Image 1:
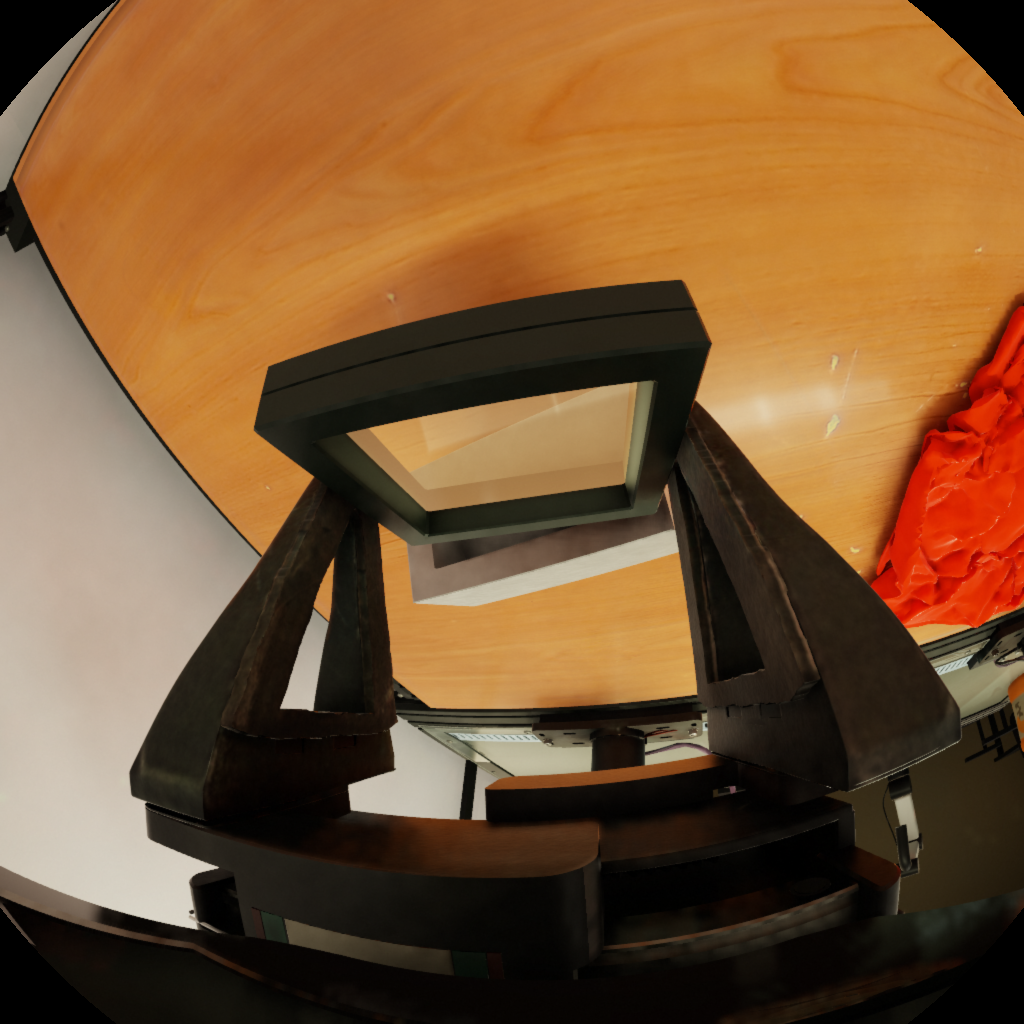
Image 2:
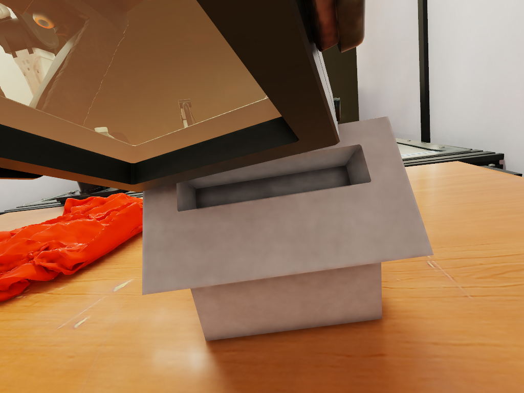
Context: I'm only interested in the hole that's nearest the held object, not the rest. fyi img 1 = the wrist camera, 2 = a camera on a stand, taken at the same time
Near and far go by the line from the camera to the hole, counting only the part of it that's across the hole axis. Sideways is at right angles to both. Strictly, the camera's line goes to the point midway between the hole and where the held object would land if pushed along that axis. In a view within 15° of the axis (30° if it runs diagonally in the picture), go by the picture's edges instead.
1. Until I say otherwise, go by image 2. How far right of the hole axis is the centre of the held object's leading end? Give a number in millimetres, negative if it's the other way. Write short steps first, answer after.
Leading end at (217, 152), hole at (269, 177)
Gap along the axis ≈ 18.1 mm
Pushed straight in, it lands at (230, 173)
Its miss has a component of 35.1 px left
Scale that way ≈ 2.66 px/mm
Offset = 35.1 / 2.66 = 13.2 mm
=> -13.2
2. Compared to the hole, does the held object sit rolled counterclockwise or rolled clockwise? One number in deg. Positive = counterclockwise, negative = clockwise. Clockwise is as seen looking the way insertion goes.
-4
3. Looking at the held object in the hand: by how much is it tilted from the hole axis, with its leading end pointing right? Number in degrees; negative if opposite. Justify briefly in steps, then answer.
Leading end at (217, 152)
30 mm back along its center line: (120, 100)
If it were straight, that would be at (171, 76)
The difference has a component of 59.6 px left
At about 5.58 px/mm, that's 59.6 / 5.58 = 10.7 mm
Its back end leans asin(10.7 / 30) = 21° that way, so its leading end points right
=> 21
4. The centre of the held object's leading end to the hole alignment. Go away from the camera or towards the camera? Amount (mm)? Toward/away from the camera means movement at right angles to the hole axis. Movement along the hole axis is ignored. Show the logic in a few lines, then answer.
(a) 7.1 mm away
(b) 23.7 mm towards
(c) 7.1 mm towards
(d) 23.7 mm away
Image 2: leading end at (217, 152), hole at (269, 177)
Image 1: leading end at (528, 508), hole at (514, 521)
Let g be the gap along the axis, d the offset away from image 2's camera, and s the offset to the right in image 2
s ≈ -13.2 mm
In image 2 it looks 9.9 mm out along the axis: 0.34 g + 0.92 d + 0.21 s = 9.9
In image 1 it looks -2.4 mm out along the axis: 0.53 g - 0.62 d + 0.58 s = -2.4
Solving: g = 18.2 mm, d = 7.1 mm
=> c
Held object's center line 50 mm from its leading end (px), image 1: (486, 413)
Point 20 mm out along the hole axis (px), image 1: (479, 509)
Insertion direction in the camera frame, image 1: [0.51, 0.20, 0.84]
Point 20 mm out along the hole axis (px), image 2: (266, 154)
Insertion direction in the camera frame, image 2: [0.08, 0.26, 0.96]
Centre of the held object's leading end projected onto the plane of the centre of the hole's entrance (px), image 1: (555, 520)
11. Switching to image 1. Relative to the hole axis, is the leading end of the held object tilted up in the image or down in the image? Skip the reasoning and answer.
Down
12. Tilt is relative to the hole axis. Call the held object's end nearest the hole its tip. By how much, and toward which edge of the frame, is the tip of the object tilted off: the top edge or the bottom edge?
14° toward the bottom edge
